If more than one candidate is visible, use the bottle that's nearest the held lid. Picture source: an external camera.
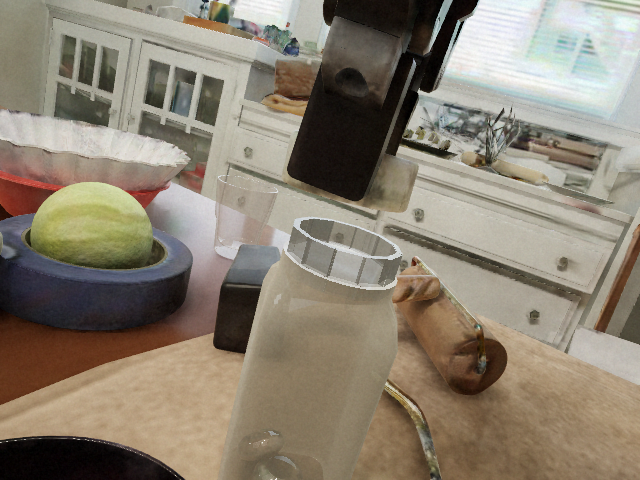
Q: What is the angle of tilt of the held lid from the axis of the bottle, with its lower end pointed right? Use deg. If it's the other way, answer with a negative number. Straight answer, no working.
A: 2

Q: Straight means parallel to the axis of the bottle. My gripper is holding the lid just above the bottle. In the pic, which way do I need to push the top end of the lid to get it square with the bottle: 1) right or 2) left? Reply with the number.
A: 1

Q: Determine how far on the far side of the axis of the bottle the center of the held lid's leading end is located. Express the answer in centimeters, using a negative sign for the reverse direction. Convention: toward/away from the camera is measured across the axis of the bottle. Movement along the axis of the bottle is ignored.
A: 0.4

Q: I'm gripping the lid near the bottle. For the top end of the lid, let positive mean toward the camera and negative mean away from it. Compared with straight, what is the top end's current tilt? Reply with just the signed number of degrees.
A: -5

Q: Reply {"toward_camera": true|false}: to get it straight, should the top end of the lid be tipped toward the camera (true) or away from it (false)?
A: {"toward_camera": true}
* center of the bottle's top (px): (347, 236)
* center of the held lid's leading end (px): (342, 195)
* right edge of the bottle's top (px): (402, 252)
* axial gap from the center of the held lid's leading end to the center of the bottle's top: 1.1 cm
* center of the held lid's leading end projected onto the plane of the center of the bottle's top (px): (333, 228)
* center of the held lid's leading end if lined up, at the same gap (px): (357, 202)
